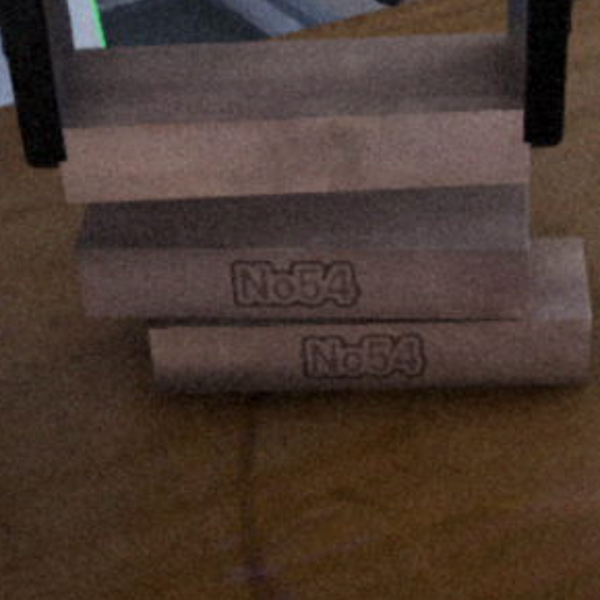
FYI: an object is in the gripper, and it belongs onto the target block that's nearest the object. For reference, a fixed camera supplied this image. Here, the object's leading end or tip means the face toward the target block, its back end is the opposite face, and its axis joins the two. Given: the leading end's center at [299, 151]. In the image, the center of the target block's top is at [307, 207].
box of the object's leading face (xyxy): [64, 103, 530, 204]
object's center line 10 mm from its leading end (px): [295, 101]
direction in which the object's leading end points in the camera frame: [-0.01, 0.79, 0.61]
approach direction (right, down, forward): [0.00, 0.80, 0.60]
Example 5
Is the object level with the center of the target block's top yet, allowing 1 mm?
no
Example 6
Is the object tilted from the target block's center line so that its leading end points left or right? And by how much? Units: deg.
1° left
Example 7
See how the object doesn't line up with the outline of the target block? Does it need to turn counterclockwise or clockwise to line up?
clockwise
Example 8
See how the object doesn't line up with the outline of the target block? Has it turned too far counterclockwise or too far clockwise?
counterclockwise
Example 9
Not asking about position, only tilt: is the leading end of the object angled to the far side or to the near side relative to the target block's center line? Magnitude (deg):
1° to the far side
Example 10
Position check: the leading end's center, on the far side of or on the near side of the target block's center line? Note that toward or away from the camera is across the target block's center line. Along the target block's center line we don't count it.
far side
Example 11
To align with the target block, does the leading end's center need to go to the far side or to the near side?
near side
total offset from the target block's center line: 2.0 mm
